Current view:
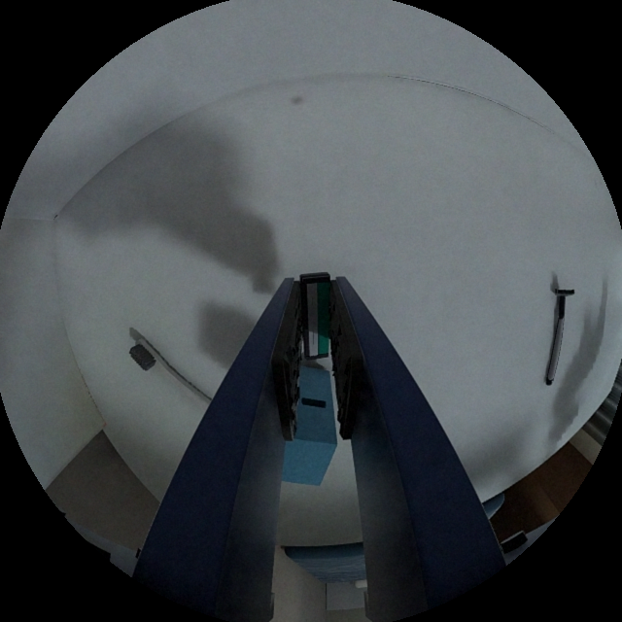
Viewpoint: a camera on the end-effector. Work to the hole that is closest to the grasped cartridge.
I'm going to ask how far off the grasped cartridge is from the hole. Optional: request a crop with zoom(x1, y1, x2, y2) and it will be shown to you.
zoom(200, 270, 370, 440)
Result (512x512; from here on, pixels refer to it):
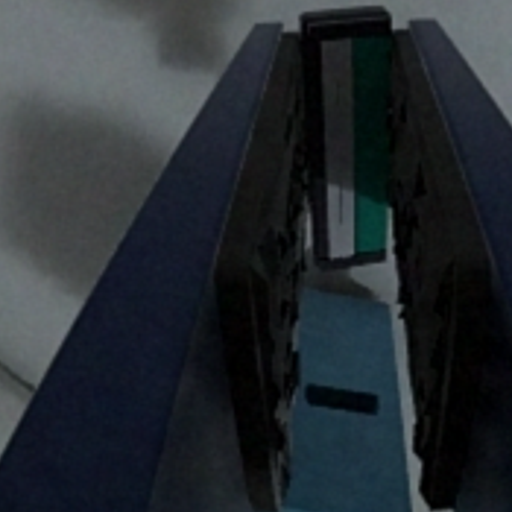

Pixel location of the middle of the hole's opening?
(342, 399)

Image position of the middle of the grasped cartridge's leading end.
(349, 259)

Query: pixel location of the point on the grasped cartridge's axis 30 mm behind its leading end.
(347, 75)

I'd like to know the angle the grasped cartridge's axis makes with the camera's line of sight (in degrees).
49°

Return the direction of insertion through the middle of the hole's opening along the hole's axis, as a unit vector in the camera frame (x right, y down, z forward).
[-0.19, 0.96, 0.23]

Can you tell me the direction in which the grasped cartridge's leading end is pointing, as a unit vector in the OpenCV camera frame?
[0.03, 0.87, 0.49]

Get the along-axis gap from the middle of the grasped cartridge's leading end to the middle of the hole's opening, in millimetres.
24.4 mm

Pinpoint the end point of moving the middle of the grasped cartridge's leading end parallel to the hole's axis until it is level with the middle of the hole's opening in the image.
(320, 389)

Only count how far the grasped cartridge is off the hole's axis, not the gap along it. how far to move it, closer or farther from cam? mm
closer, 1.4 mm

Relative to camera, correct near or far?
Near

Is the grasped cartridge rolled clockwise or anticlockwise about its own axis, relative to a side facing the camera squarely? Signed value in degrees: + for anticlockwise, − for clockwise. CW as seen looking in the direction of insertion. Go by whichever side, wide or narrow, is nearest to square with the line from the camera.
12

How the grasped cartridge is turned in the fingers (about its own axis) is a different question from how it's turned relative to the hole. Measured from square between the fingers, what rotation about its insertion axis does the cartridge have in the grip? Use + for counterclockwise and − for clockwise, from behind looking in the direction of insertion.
12°

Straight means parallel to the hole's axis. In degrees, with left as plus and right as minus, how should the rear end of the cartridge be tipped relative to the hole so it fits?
-10°

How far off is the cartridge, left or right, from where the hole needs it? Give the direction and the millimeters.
3.8 mm left

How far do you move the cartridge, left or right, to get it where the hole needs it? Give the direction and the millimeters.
3.8 mm right

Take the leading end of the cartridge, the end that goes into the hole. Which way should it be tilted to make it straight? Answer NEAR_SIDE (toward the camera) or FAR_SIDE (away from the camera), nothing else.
NEAR_SIDE

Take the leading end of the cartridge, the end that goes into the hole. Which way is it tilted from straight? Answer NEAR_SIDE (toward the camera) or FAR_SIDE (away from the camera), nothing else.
FAR_SIDE

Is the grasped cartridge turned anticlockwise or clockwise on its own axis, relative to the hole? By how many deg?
Anticlockwise, 14°

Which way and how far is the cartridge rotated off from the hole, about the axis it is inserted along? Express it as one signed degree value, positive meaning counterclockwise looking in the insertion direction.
+14°
